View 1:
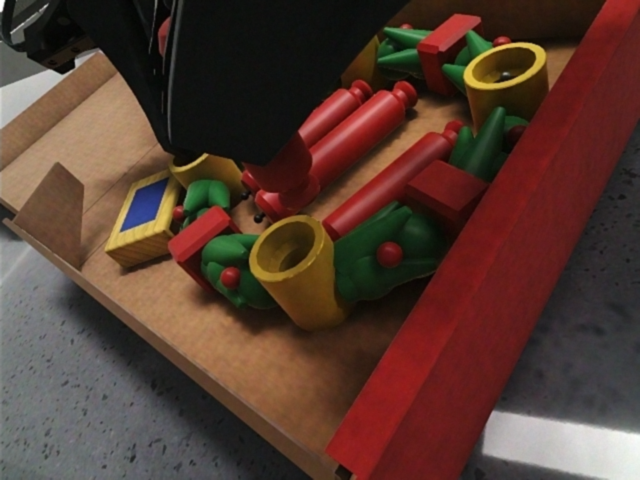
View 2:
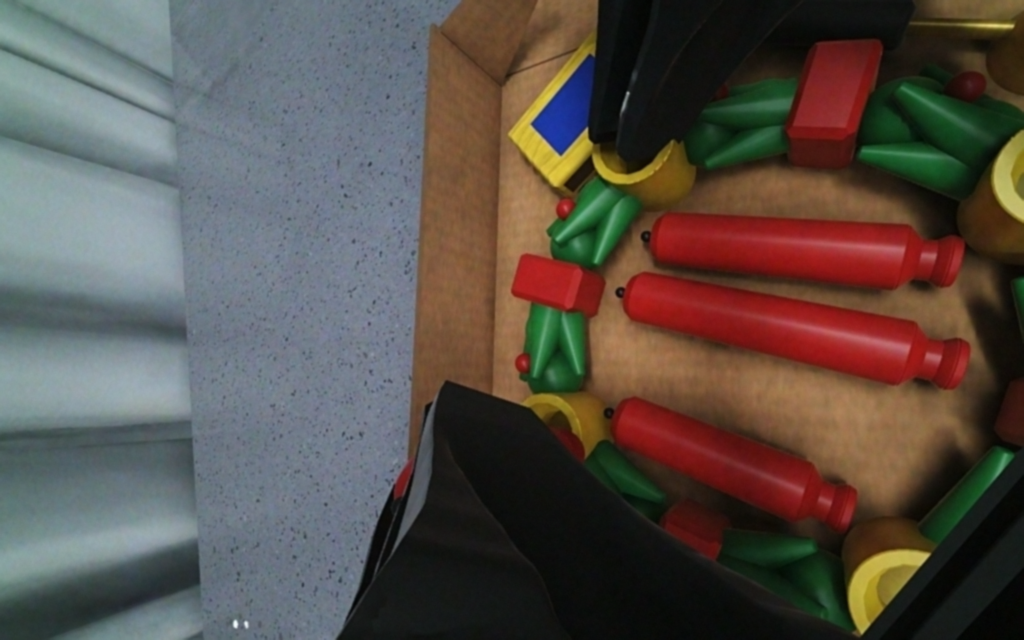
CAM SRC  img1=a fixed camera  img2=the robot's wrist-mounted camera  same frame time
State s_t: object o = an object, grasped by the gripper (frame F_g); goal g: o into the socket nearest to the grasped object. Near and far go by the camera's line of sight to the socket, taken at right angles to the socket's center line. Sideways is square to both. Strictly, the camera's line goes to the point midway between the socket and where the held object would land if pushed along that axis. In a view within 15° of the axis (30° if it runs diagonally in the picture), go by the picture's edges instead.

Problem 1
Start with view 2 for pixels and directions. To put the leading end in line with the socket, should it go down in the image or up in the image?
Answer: up
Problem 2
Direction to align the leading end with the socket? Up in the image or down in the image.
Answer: up
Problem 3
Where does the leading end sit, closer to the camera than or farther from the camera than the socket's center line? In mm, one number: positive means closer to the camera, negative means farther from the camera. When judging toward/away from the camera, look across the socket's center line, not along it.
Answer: 10.7
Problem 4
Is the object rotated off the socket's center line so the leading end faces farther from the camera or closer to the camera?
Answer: closer
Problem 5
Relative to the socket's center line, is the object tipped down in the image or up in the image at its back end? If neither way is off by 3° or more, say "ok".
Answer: ok
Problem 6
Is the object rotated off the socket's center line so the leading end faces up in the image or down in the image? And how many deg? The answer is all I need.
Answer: 1° up
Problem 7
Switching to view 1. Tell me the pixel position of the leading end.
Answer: (301, 195)
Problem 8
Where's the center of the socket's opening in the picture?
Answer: (285, 246)
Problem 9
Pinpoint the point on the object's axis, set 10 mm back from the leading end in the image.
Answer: (285, 169)
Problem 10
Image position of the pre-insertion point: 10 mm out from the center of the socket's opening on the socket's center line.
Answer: (268, 223)
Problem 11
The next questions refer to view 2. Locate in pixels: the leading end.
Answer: (566, 451)
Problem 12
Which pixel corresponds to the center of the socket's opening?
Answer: (543, 434)
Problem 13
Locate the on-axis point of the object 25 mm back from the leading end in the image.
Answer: (511, 470)
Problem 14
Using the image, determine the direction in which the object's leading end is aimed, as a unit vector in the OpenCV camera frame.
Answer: [0.58, 0.07, 0.81]
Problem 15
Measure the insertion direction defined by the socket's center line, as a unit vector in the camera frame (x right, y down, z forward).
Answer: [0.54, 0.11, 0.83]
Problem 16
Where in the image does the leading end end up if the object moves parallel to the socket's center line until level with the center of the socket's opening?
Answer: (581, 447)
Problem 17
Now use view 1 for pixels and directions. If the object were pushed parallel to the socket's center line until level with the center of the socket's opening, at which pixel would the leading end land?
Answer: (315, 217)
